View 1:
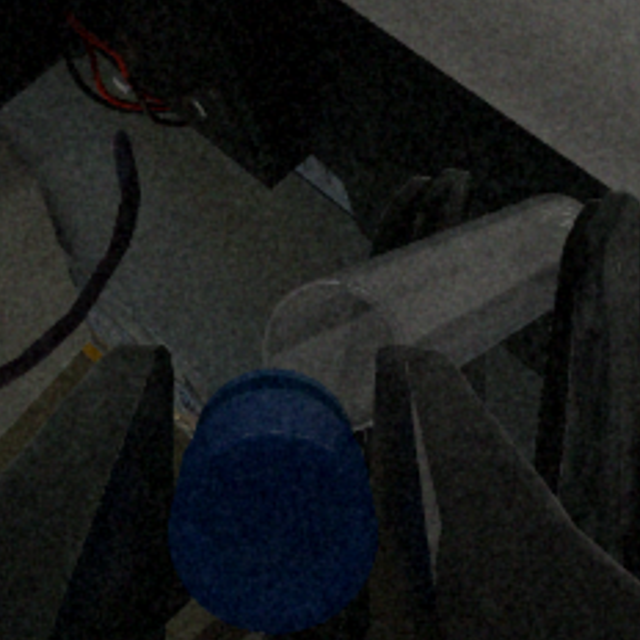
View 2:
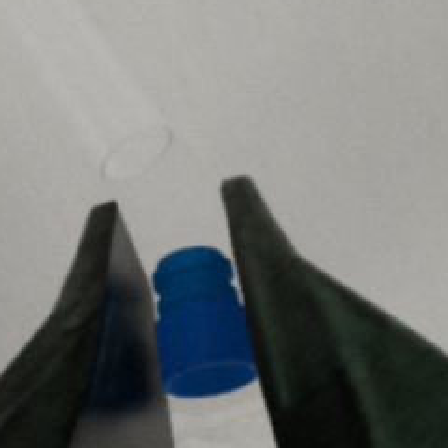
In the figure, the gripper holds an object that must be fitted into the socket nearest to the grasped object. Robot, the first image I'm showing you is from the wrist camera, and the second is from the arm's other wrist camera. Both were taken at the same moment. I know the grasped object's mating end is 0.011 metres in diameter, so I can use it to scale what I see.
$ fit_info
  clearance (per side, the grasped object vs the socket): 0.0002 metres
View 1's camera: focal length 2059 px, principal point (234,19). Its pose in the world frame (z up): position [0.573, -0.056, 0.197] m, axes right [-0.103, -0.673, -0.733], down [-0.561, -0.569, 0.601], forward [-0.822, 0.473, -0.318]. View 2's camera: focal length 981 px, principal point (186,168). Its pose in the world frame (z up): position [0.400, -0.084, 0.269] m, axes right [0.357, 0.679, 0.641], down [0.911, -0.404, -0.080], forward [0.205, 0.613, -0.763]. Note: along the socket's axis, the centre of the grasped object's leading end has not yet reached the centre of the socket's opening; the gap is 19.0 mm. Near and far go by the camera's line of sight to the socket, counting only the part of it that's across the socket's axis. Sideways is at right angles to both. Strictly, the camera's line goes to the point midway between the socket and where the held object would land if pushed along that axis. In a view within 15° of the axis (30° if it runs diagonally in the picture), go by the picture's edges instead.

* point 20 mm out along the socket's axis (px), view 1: (236,404)
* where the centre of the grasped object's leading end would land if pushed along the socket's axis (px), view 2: (120,158)

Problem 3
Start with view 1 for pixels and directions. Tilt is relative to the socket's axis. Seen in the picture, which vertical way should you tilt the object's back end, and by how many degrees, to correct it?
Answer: Up, 18°

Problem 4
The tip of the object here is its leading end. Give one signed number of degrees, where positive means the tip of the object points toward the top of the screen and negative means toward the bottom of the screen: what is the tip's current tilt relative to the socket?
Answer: 18
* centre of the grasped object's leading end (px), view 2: (190,262)
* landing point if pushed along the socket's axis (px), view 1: (362,386)

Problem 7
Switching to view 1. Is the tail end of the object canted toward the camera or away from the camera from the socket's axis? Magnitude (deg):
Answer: 15° toward

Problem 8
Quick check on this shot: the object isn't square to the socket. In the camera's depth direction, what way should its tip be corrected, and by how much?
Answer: Toward the camera, 15°
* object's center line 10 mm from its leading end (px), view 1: (273,493)

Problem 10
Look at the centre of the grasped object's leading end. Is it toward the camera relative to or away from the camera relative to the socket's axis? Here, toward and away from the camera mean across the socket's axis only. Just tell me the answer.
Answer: toward
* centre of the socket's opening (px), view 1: (333,355)
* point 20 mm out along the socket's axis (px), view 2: (211,262)
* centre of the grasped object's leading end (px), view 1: (273,437)
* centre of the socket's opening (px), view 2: (137,154)

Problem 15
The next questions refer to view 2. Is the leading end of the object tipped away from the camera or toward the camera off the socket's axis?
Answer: away

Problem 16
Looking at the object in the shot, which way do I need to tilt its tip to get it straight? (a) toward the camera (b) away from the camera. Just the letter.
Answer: a

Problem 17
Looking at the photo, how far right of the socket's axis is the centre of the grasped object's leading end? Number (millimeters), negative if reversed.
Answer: -2.4

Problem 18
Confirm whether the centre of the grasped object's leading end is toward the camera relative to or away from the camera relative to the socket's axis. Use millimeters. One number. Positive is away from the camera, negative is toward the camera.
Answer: -2.2

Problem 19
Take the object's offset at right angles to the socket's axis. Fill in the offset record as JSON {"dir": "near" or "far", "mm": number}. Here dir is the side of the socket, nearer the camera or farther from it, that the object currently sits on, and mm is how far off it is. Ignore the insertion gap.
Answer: {"dir": "near", "mm": 2.2}
